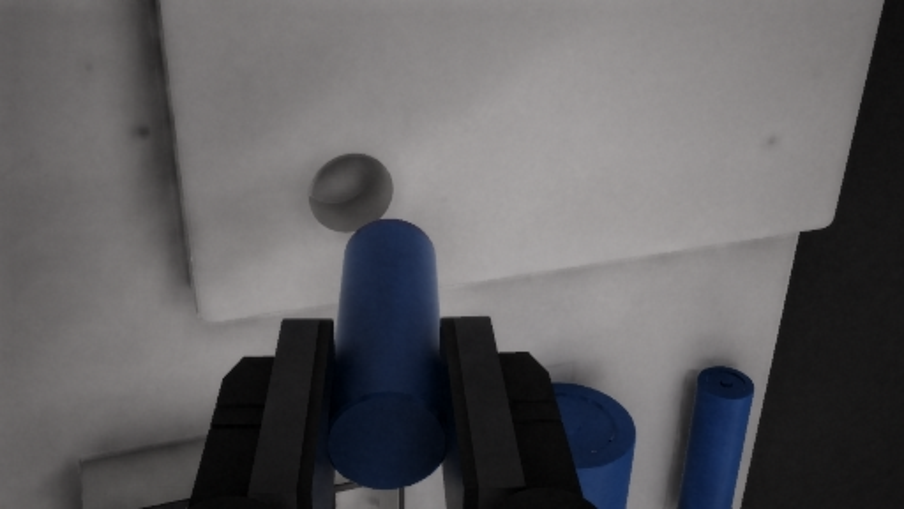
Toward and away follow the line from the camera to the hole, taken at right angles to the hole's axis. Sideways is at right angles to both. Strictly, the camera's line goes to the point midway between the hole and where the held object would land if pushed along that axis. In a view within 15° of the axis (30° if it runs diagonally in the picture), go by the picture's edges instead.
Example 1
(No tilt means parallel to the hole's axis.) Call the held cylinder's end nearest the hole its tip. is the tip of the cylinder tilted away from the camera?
yes
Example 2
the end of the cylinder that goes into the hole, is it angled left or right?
right
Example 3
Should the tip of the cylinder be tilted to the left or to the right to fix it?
The tip should be tilted to the left.
